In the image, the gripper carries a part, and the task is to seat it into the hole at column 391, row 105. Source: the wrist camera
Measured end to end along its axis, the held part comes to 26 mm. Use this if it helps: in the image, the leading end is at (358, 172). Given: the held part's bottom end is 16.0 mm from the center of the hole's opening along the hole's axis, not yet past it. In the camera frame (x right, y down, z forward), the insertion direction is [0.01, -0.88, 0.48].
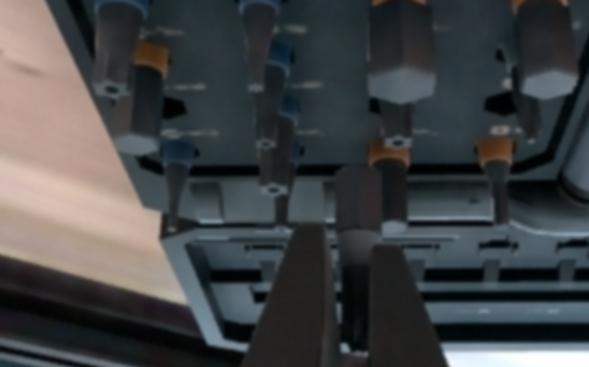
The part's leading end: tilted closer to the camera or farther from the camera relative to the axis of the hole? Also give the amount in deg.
0 deg

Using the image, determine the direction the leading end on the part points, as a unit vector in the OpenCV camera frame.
[0.02, -0.88, 0.48]

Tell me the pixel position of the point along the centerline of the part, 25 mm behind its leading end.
(358, 349)

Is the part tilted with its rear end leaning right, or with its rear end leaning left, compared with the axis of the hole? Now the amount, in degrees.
Left, 1 deg

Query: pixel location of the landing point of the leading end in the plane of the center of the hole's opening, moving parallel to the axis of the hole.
(357, 75)

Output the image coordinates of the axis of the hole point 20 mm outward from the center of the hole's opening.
(395, 224)

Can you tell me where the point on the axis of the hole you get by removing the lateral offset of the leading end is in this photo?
(394, 198)

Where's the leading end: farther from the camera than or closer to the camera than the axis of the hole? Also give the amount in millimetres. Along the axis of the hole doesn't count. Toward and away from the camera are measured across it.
Closer, 9 mm

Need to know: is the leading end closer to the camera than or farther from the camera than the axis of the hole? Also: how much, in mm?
Closer, 9 mm

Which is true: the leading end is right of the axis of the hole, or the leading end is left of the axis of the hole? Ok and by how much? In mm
Left, 5 mm
